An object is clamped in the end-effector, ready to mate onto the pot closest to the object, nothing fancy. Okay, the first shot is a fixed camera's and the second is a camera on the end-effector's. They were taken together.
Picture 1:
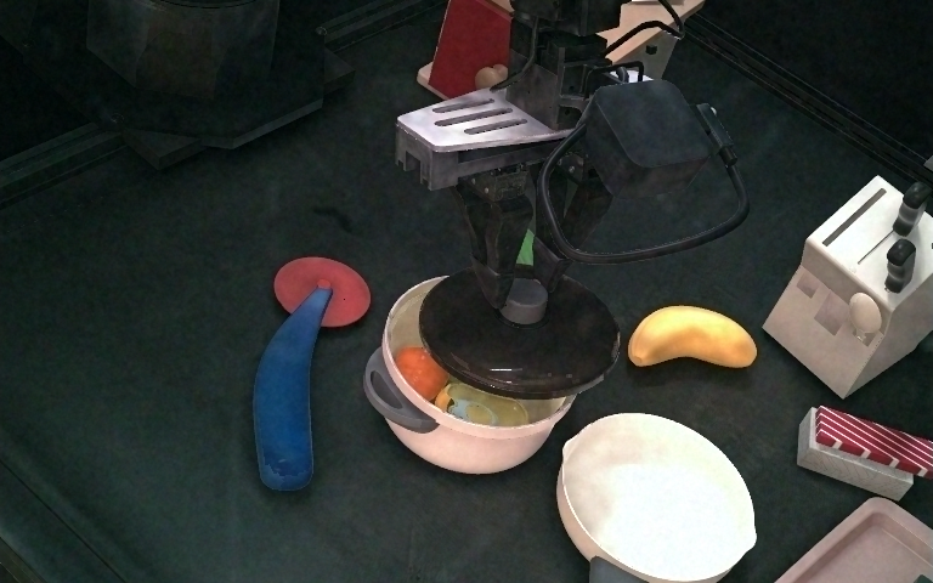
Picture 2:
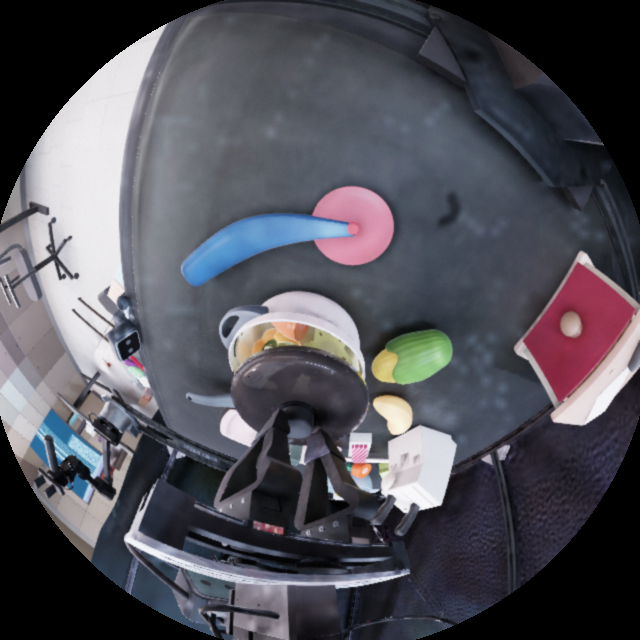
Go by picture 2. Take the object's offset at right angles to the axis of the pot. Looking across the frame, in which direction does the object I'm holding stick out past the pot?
To the right.
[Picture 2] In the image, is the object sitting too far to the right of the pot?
Yes
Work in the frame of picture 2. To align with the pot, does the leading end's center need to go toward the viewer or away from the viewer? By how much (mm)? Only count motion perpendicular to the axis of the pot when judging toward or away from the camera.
Toward, 13 mm
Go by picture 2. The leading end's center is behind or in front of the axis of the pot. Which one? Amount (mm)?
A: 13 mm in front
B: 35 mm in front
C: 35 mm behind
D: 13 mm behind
D
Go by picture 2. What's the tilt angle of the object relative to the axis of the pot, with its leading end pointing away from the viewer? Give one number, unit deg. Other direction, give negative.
10
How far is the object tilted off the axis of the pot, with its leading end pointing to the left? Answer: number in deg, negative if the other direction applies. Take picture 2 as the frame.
3
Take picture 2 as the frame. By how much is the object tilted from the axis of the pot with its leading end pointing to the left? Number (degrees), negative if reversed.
3
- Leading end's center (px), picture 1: (518, 333)
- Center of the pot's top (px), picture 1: (485, 347)
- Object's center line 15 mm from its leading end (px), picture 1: (522, 312)
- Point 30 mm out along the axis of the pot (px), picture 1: (498, 312)
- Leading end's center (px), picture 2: (299, 401)
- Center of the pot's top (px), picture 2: (293, 376)
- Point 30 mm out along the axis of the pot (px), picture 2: (286, 406)
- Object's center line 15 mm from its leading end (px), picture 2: (297, 415)
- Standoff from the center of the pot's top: 15 mm
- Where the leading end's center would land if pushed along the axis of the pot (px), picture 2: (302, 387)
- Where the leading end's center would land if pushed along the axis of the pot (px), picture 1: (511, 350)
